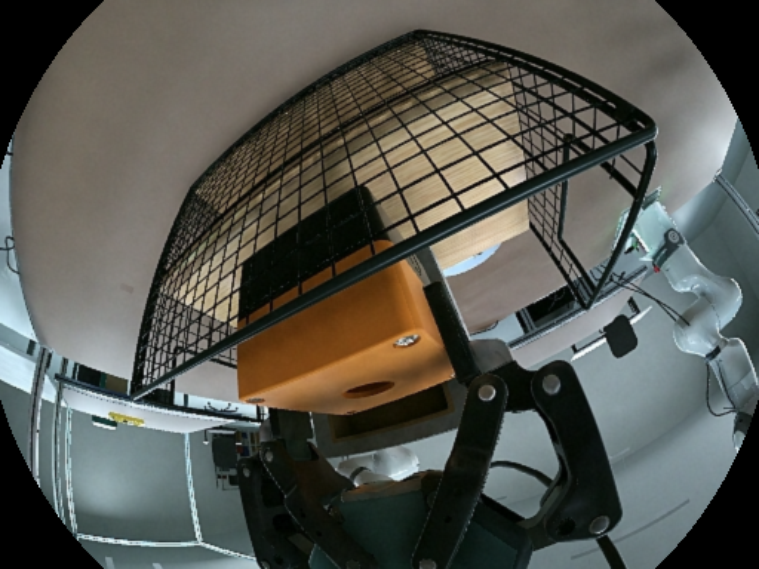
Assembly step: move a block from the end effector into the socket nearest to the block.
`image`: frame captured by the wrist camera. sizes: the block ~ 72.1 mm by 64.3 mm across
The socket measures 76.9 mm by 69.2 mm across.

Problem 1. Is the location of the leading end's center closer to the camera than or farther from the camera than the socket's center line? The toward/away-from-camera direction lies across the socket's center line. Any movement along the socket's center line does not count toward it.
closer

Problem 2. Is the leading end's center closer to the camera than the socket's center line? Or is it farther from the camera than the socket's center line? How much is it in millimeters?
closer, 9.4 mm
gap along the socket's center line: 17.7 mm

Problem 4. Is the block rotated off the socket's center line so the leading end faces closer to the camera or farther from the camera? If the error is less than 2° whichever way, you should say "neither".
neither

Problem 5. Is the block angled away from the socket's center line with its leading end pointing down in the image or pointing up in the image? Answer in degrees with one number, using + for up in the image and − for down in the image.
-0.1
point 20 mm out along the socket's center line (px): (359, 368)
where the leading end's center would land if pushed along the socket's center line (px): (400, 350)
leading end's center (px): (388, 343)
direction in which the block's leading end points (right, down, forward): [0.45, 0.42, 0.79]

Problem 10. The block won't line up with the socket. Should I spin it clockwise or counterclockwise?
Spin it 1.7° clockwise.

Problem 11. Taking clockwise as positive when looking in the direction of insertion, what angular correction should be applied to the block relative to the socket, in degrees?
1.7°
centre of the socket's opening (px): (375, 374)
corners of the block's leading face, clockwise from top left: (330, 319), (424, 271), (466, 372), (349, 415)
